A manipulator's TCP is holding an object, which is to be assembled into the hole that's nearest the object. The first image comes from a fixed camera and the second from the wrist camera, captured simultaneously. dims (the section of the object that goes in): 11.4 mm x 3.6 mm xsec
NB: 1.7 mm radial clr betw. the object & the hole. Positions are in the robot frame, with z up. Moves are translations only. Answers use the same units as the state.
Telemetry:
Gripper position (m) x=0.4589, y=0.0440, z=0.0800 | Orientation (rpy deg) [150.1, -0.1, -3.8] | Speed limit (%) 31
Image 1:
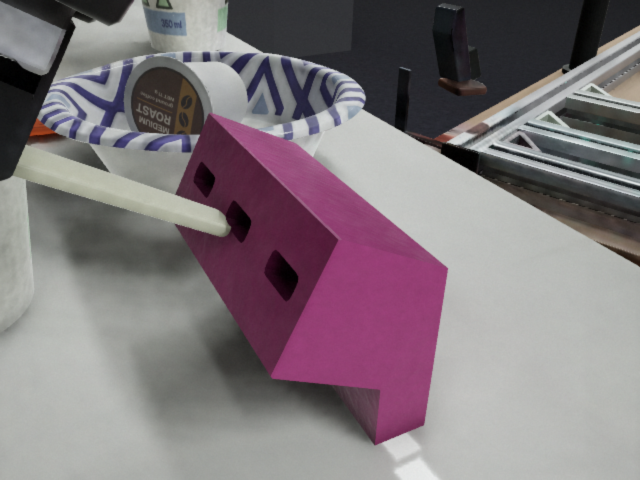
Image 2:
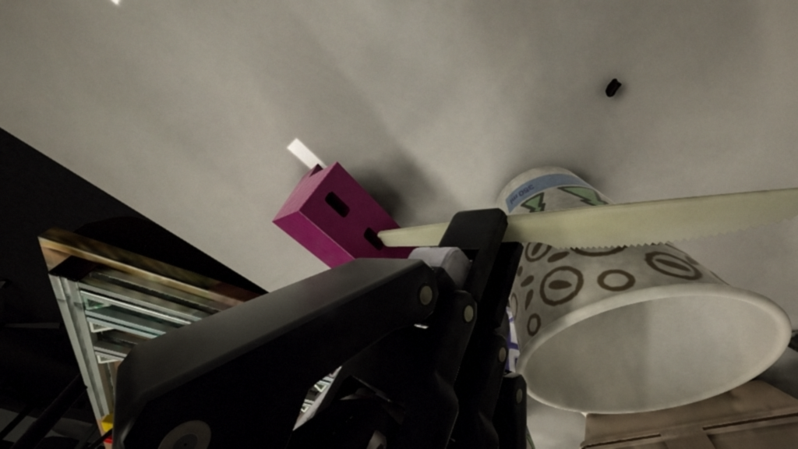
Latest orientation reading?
[150.1, -0.1, -3.8]
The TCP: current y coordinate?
0.0440 m
